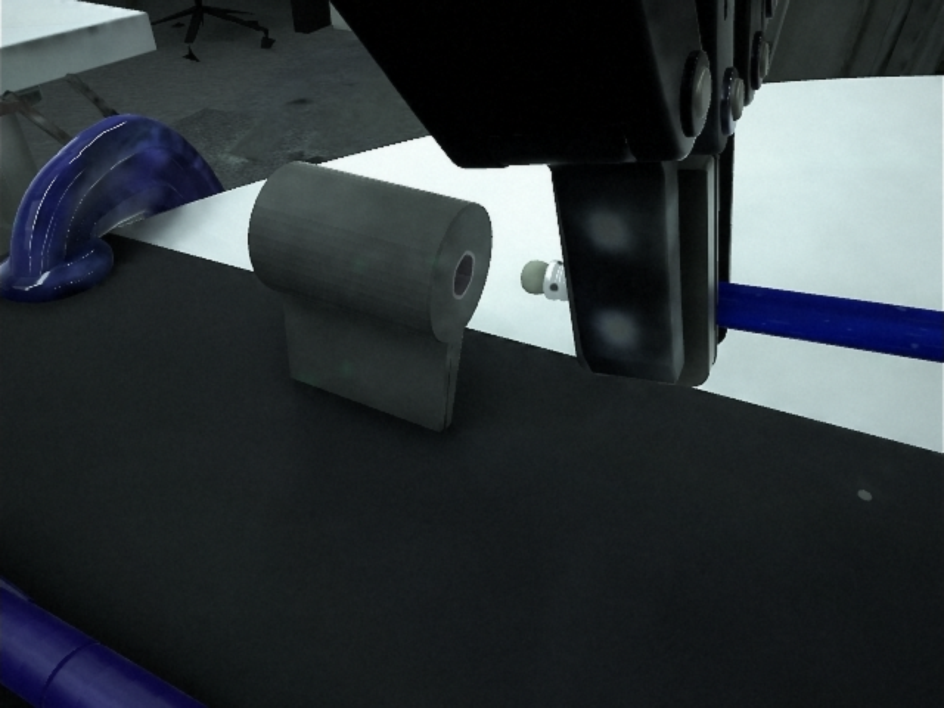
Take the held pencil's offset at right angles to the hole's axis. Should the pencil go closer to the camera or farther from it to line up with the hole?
Farther

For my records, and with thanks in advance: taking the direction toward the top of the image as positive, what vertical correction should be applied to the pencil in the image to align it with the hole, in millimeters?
-2.8 mm

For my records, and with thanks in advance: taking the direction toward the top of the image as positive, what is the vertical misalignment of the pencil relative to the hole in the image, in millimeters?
+2.8 mm

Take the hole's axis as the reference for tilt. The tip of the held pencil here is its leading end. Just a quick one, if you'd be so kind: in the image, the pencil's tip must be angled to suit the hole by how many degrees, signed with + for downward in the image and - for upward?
-6°

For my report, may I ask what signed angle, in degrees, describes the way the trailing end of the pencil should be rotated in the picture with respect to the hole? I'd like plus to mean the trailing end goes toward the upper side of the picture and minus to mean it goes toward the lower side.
-6°

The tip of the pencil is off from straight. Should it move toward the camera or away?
toward

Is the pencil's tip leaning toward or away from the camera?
It's leaning away from the camera.
